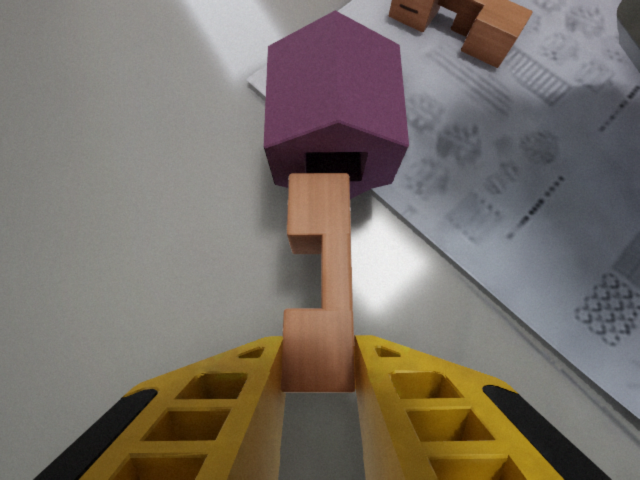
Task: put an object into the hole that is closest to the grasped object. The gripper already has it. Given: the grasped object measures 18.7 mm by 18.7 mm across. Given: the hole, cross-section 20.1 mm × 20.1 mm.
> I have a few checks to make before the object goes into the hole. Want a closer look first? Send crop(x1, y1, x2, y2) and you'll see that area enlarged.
crop(190, 30, 550, 390)
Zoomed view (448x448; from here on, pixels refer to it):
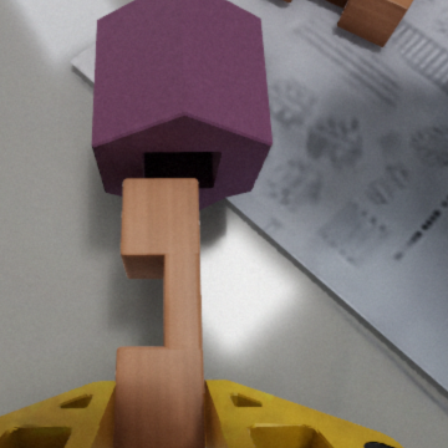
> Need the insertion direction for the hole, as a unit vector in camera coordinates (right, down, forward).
[-0.01, -0.96, 0.29]
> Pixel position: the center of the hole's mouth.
(180, 171)
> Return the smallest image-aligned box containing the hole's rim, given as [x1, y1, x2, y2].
[141, 151, 222, 189]
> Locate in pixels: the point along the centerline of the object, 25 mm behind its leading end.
(160, 285)
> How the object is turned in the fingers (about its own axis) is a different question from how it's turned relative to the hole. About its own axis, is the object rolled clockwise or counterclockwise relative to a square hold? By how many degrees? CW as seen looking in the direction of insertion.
0 degrees
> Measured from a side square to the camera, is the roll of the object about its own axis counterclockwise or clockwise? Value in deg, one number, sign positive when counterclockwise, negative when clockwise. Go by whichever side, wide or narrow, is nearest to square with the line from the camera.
+1
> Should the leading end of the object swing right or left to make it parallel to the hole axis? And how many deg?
1 degree left
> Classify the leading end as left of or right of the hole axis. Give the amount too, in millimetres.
5 mm left
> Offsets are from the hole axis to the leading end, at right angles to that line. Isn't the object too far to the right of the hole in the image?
No
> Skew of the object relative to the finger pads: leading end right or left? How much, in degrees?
1 degree right
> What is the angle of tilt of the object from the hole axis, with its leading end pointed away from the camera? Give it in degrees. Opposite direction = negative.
+3
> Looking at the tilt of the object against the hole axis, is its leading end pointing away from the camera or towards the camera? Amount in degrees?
3 degrees away
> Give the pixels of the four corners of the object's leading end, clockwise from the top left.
(122, 176), (198, 176), (194, 211), (129, 211)
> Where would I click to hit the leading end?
(161, 195)
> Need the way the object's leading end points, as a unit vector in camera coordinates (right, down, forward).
[0.00, -0.94, 0.35]
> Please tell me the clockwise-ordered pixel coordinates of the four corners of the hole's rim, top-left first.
(141, 152), (222, 151), (213, 188), (144, 189)
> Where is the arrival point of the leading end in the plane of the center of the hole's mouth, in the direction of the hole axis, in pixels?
(160, 172)
